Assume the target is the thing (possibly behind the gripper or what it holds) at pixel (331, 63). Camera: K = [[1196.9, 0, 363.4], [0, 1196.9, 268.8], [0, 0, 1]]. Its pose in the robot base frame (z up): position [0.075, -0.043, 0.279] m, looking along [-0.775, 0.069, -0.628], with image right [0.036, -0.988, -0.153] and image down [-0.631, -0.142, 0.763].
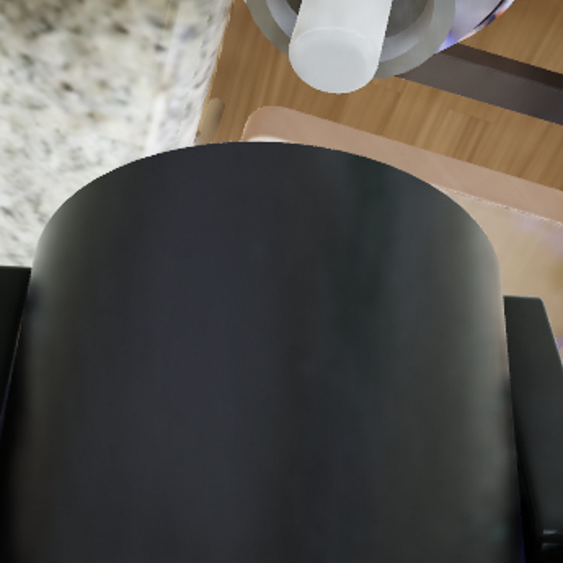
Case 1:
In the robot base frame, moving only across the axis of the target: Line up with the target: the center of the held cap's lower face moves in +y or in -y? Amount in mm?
-y, 0.2 mm
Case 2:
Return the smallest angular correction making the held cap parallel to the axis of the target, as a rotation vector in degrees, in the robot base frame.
[-9, 3, 0]
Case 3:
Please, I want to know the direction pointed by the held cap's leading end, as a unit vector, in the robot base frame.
[0.06, 0.16, -0.99]
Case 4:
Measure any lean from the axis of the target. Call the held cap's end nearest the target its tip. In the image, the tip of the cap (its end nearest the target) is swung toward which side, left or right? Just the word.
left
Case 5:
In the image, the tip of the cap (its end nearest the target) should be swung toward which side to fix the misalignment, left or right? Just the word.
right
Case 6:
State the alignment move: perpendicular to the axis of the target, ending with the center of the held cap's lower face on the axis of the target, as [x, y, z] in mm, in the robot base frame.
[0.1, -0.2, 0.0]
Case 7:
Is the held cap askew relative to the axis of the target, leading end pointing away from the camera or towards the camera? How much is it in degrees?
Towards, 2 deg
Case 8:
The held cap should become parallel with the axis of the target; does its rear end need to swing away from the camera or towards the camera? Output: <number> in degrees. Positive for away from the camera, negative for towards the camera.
-2
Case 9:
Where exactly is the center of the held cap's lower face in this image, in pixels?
(270, 292)
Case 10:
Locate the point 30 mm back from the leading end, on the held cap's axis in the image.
(257, 547)
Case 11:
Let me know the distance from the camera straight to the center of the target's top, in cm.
16.0 cm
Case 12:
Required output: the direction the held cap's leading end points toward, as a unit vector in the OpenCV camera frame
[0.00, -0.81, 0.58]
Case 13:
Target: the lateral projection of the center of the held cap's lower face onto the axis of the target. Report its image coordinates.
(272, 292)
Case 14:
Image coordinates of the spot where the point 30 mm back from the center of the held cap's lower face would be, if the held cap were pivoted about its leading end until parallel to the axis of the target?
(206, 535)
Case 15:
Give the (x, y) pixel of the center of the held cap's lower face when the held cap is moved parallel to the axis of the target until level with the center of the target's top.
(329, 64)
